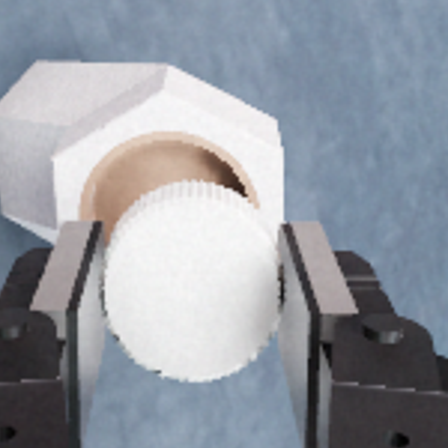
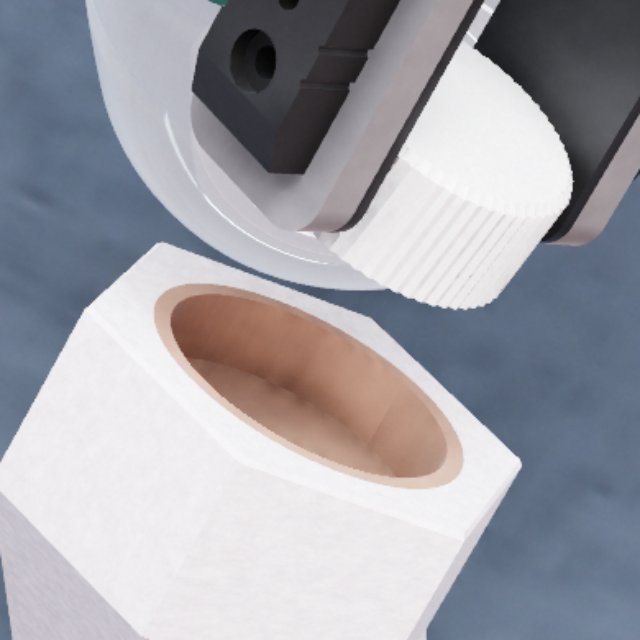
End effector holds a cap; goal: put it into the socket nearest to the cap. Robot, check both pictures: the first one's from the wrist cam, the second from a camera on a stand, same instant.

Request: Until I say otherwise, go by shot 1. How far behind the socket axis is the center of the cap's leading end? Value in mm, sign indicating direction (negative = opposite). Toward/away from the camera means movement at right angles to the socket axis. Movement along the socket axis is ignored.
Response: -1
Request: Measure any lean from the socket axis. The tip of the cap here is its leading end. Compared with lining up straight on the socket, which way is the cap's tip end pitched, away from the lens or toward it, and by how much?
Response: Away from the lens, 10°
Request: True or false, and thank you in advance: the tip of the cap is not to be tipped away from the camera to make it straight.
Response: True
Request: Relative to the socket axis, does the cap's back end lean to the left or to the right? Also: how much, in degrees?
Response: 0°
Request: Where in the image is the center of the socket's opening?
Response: x=169, y=218
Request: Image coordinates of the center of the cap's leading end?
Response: x=192, y=267
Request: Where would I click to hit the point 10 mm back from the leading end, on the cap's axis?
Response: x=192, y=284
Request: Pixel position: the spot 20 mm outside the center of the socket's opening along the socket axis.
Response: x=163, y=261
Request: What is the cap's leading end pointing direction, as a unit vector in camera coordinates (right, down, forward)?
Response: [0.04, -0.04, 1.00]
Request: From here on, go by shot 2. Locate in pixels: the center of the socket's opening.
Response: x=309, y=384
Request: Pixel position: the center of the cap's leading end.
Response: x=380, y=203
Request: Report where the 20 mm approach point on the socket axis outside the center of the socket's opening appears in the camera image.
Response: x=397, y=230
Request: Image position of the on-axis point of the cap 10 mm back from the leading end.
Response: x=433, y=134
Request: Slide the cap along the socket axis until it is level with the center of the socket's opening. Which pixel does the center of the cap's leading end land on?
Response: x=277, y=385
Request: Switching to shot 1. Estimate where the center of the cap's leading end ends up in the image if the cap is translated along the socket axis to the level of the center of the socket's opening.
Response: x=195, y=216
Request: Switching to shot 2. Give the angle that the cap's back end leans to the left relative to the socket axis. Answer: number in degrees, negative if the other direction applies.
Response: -7
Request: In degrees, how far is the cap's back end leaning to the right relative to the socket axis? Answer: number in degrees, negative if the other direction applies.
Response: 7
